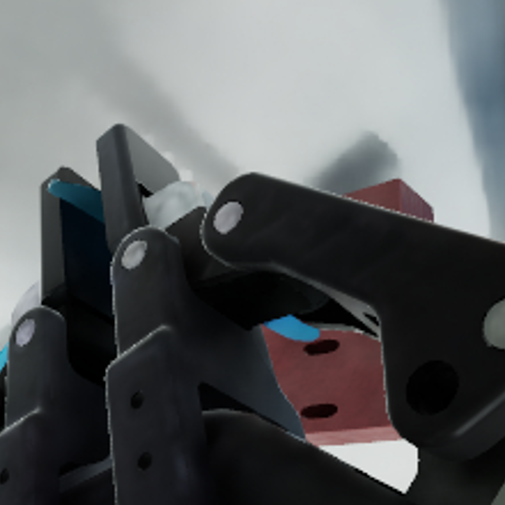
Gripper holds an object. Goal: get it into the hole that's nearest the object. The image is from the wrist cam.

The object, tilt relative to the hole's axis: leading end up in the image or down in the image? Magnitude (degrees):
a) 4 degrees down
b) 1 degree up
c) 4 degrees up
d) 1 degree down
a
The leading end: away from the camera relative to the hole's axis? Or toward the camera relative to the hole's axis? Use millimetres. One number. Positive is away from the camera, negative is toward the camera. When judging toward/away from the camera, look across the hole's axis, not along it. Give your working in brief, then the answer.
Leading end at [311, 337], hole at [321, 347]
Gap along the axis ≈ 9.8 mm
Pushed straight in, it lands at [328, 345]
Its miss has a component of 5.7 px toward the camera
Scale that way ≈ 2.63 px/mm
Offset = 5.7 / 2.63 = 2.2 mm
Answer: -2.2
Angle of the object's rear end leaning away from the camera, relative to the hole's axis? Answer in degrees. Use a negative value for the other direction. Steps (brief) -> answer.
Leading end at [311, 337]
50 mm back along its center line: [218, 279]
If it were straight, that would be at [203, 287]
The difference has a component of 9.2 px toward the camera
At about 2.87 px/mm, that's 9.2 / 2.87 = 3.2 mm
Its rear end leans asin(3.2 / 50) = 4° that way, so its leading end points away from the camera
Answer: -4
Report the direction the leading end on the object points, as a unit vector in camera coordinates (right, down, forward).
[0.63, 0.51, 0.59]
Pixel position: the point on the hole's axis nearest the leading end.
[304, 339]
